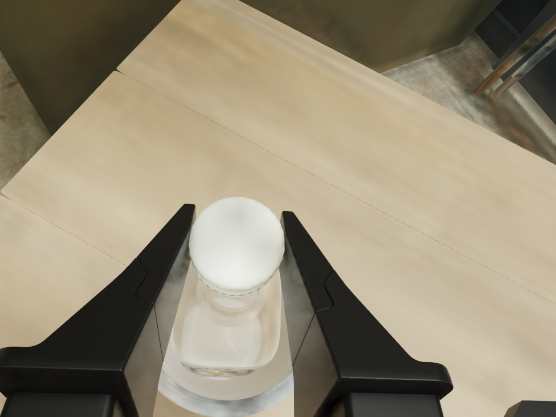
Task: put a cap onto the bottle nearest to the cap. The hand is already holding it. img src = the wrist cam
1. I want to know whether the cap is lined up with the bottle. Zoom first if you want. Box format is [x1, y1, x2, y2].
[140, 200, 300, 360]
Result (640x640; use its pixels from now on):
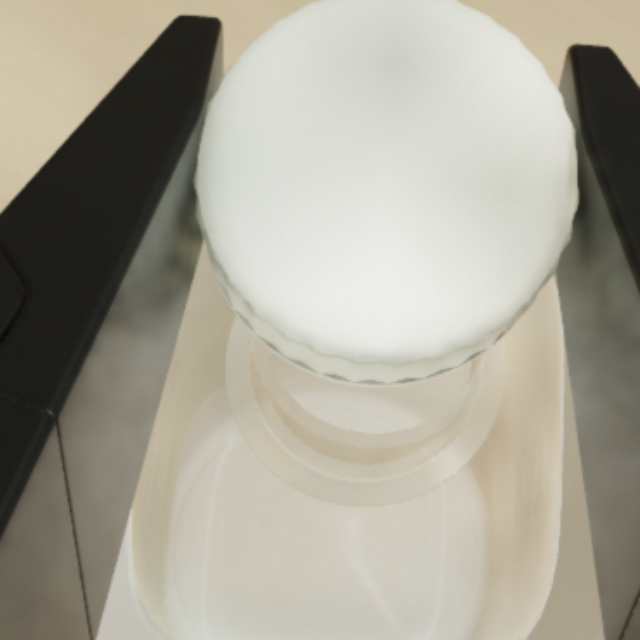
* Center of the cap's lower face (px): (381, 211)
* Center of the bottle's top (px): (376, 319)
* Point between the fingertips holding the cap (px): (413, 53)
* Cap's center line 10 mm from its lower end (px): (385, 189)
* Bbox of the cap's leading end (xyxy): [205, 44, 553, 387]
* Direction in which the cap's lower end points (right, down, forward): [-0.13, 0.28, 0.95]

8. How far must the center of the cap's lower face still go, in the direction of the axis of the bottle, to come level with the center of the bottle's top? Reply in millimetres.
Unclear when looking along the axis: probably 0 to 16 mm. A side view would help.
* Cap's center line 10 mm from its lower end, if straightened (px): (387, 177)
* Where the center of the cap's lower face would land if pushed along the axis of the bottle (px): (374, 246)
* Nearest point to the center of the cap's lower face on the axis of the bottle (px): (383, 288)

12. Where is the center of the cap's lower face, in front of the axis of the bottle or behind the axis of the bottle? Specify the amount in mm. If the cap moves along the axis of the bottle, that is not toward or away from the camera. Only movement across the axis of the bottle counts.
7 mm behind

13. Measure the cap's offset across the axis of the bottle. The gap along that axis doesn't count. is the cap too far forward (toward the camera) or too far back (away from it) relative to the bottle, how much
too far back, 7 mm

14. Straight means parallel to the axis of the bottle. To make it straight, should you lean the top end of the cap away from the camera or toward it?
away

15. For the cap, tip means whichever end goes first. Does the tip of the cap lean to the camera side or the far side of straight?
It leans to the far side, by 7°.
